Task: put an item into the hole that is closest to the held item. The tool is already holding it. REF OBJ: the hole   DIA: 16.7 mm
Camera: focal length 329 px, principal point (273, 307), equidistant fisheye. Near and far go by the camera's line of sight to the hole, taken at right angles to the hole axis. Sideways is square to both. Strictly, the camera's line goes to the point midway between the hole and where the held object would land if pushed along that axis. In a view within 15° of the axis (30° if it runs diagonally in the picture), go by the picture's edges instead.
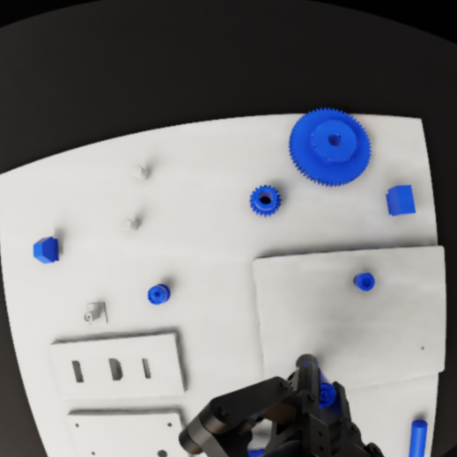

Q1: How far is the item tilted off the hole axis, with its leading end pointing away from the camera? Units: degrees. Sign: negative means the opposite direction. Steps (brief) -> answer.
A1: Leading end at (308, 372)
30 mm back along its center line: (317, 385)
If it were straight, that would be at (315, 387)
The difference has a component of 0.9 px closer to the camera
At about 1.37 px/mm, that's 0.9 / 1.37 = 0.7 mm
Its rear end leans asin(0.7 / 30) = 1° that way, so its leading end points farther from the camera
=> +1

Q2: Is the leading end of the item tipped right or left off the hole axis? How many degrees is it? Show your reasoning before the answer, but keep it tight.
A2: Leading end at (308, 372)
30 mm back along its center line: (317, 385)
If it were straight, that would be at (315, 387)
The difference has a component of 2.1 px right
At about 1.53 px/mm, that's 2.1 / 1.53 = 1.4 mm
Its rear end leans asin(1.4 / 30) = 3° that way, so its leading end points left
=> 3° left

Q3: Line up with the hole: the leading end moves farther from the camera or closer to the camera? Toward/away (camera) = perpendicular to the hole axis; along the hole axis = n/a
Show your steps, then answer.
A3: Leading end at (308, 372), hole at (306, 364)
Gap along the axis ≈ 2.1 mm
Pushed straight in, it lands at (307, 371)
Its miss has a component of 6.2 px farther from the camera
Scale that way ≈ 1.24 px/mm
Offset = 6.2 / 1.24 = 5.0 mm
=> closer
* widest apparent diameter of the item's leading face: 22 px
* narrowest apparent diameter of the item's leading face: 20 px
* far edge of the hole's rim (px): (311, 374)
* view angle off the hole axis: 21°
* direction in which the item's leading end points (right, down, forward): [-0.09, -0.11, 0.99]
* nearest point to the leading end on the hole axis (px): (307, 365)
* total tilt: 3°
